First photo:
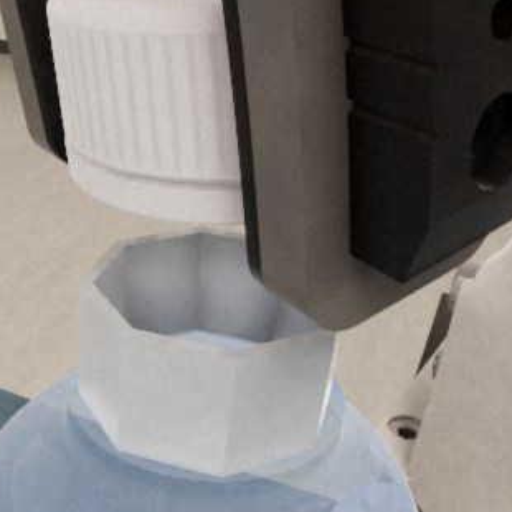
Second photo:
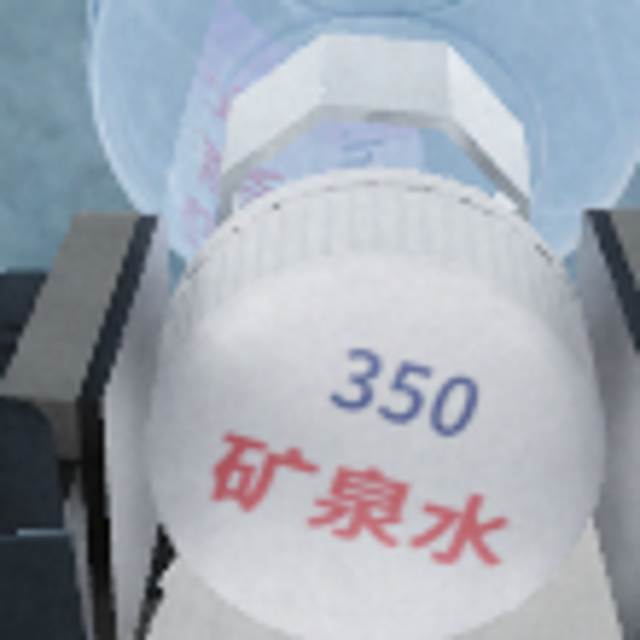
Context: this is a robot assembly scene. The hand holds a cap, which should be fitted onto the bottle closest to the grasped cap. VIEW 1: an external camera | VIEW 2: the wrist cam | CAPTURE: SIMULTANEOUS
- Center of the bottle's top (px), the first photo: (216, 283)
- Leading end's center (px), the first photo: (242, 146)
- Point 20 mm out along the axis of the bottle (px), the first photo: (229, 85)
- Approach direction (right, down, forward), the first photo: [0.02, 0.87, 0.49]
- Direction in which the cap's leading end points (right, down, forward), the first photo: [0.15, 0.84, 0.52]
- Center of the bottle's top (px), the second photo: (370, 244)
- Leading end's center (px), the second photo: (374, 361)
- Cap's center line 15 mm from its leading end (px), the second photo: (376, 457)
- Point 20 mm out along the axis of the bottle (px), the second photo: (368, 384)
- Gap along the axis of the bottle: 13.8 mm
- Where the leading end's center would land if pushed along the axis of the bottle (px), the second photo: (375, 267)
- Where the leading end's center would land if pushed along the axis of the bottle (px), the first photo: (232, 276)

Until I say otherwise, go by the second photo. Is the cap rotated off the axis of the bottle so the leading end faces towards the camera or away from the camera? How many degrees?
Away, 8°

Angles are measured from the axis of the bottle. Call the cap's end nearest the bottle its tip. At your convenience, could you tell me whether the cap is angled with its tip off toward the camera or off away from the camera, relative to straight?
Away

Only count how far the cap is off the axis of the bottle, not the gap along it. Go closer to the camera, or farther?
Closer.

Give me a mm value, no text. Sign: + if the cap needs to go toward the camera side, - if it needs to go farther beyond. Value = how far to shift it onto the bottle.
2.3

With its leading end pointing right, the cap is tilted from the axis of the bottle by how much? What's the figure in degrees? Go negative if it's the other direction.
-1

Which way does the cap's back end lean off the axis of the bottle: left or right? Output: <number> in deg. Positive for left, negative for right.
-1
